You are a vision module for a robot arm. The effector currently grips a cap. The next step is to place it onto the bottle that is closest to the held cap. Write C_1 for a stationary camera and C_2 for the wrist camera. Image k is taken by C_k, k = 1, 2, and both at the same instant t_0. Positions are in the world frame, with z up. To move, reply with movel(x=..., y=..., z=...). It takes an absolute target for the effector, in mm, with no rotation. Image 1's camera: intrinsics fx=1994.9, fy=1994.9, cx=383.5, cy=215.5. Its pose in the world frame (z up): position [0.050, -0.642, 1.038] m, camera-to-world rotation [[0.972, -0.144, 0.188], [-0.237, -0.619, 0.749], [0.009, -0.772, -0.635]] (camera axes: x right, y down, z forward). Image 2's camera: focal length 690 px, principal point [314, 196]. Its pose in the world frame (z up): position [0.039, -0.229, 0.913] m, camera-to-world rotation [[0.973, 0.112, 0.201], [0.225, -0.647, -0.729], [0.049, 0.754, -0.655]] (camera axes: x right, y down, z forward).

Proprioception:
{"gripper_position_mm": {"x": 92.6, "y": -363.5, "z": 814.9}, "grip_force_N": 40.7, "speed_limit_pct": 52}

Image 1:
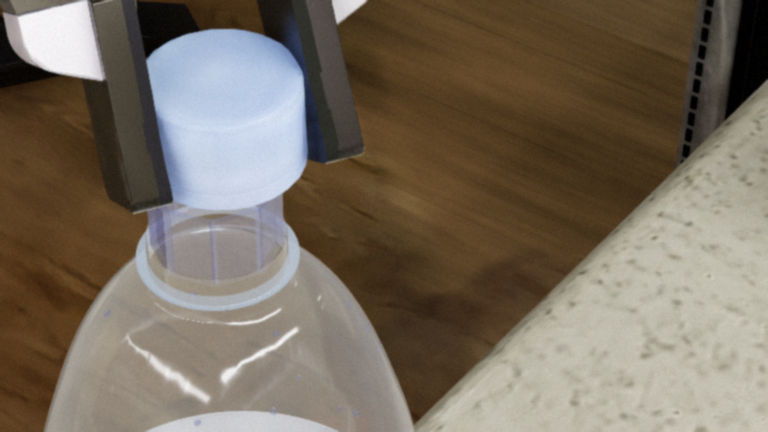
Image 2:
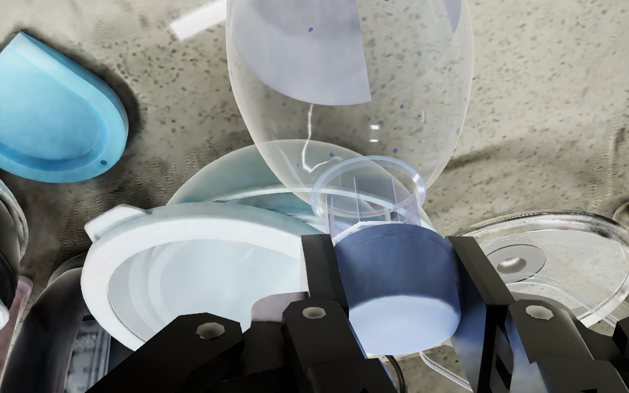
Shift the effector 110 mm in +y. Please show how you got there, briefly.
Now at {"x": 92.6, "y": -363.5, "z": 814.9}
Move by {"x": 0.0, "y": 110.0, "z": 0.0}
x: 92.6 + 0.0 = 92.6
y: -363.5 + 110.0 = -253.5
z: 814.9 + 0.0 = 814.9
Answer: movel(x=92.6, y=-253.5, z=814.9)

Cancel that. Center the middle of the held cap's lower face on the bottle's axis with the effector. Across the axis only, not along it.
movel(x=90.0, y=-365.3, z=814.9)
